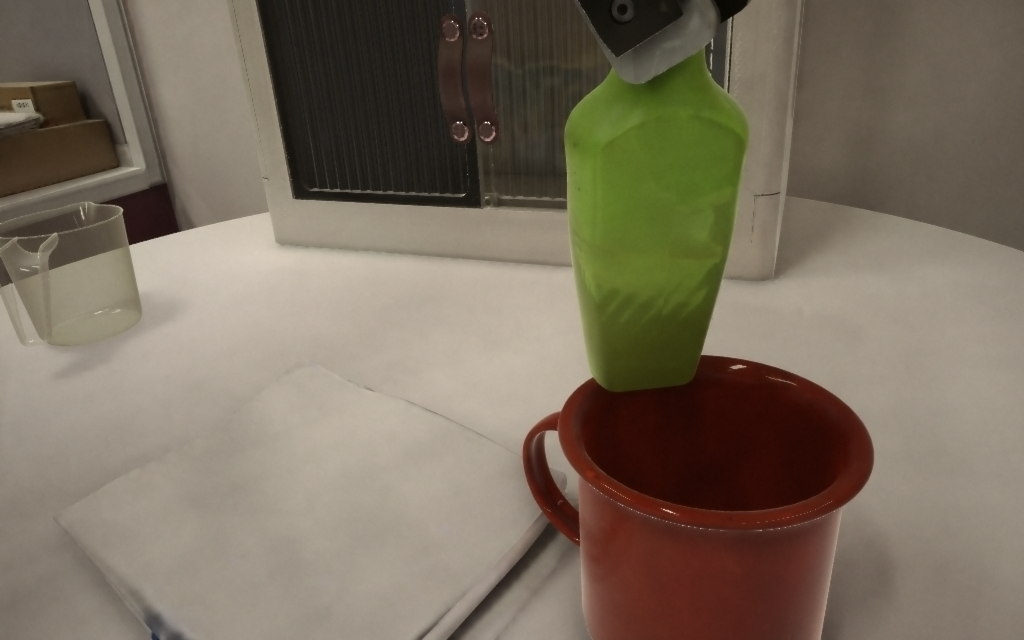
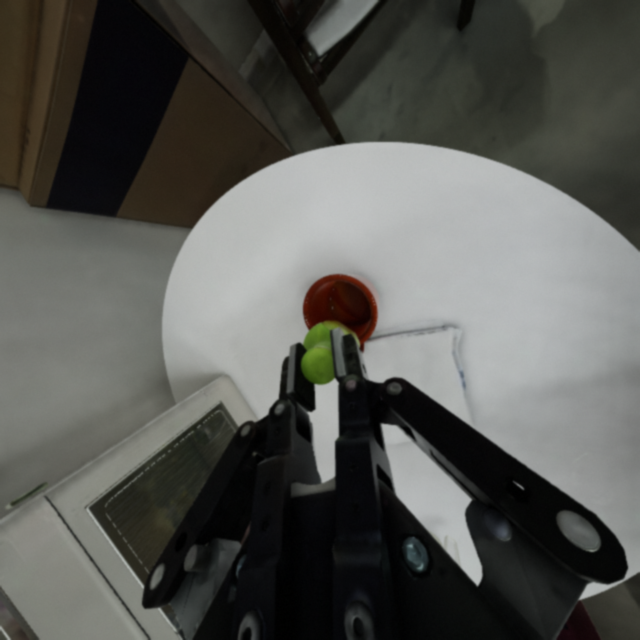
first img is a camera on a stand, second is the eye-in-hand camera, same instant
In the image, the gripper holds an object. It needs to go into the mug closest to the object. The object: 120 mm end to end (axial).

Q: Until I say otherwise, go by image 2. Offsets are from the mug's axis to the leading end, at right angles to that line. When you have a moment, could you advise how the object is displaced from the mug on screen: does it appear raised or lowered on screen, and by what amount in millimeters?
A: Lowered, 19.6 mm
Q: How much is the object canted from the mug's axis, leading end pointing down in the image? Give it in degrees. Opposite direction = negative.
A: +13
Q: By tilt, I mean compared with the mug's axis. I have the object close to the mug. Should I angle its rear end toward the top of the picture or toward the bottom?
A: Bottom
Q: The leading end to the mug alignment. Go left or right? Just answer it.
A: left
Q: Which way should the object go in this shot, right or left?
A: It should go left.
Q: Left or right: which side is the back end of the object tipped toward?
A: Right
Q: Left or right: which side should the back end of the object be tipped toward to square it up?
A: Left
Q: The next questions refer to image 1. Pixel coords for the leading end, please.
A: x=641, y=363
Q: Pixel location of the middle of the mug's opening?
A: x=707, y=420
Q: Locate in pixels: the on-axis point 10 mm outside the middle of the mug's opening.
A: x=709, y=392
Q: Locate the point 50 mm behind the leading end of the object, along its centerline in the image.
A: x=650, y=227
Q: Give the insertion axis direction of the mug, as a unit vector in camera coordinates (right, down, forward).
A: [0.06, 0.91, 0.41]
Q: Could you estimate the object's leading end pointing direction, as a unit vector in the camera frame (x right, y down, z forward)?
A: [0.07, 0.77, 0.64]
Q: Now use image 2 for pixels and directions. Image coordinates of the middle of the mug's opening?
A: x=337, y=314
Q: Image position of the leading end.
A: x=341, y=335
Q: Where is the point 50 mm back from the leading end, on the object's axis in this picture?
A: x=335, y=343
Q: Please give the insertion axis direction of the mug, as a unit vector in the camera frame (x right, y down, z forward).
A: [0.36, -0.27, 0.89]
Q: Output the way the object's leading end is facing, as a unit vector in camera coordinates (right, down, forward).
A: [0.21, -0.07, 0.98]
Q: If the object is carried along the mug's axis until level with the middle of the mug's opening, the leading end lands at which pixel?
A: x=344, y=330
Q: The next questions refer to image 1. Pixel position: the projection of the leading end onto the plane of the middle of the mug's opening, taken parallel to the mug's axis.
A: x=640, y=404
